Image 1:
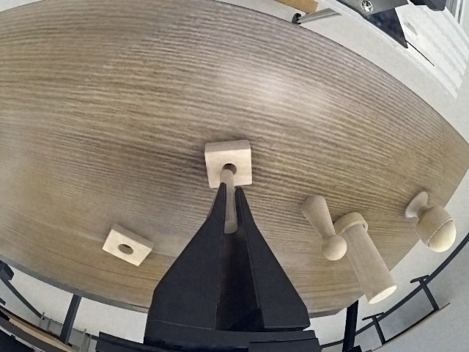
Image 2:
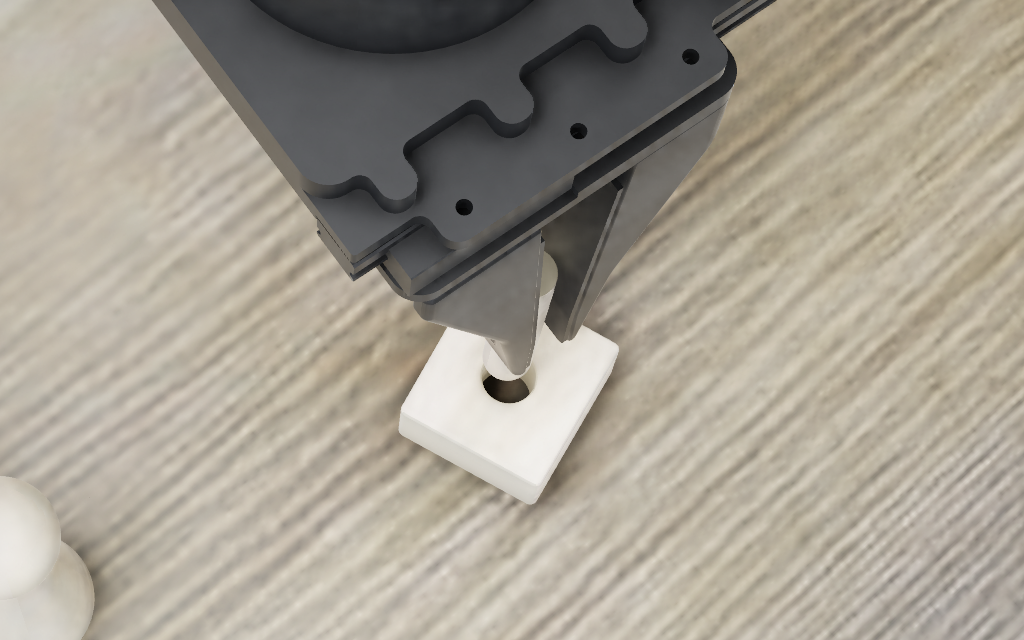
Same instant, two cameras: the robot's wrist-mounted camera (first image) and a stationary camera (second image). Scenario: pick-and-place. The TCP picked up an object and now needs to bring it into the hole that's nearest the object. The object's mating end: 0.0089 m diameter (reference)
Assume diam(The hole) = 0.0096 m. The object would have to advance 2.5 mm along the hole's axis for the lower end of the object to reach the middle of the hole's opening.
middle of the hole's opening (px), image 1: (229, 170)
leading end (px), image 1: (226, 174)
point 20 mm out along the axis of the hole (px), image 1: (230, 187)
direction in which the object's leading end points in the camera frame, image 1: [-0.05, -0.54, 0.84]
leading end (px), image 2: (507, 357)
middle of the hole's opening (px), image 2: (509, 375)
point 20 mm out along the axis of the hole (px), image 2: (516, 344)
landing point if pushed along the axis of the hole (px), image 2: (506, 361)
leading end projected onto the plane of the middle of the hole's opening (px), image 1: (226, 172)
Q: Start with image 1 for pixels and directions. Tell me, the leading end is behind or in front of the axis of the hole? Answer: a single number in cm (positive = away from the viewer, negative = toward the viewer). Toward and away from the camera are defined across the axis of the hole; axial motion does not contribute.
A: 0.18
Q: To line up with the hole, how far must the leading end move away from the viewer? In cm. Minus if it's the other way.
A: -0.18
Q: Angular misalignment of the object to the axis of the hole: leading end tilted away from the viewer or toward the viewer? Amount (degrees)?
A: 0°
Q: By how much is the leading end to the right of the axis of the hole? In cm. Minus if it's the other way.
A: -0.20
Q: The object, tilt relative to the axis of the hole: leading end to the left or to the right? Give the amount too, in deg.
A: 1° right
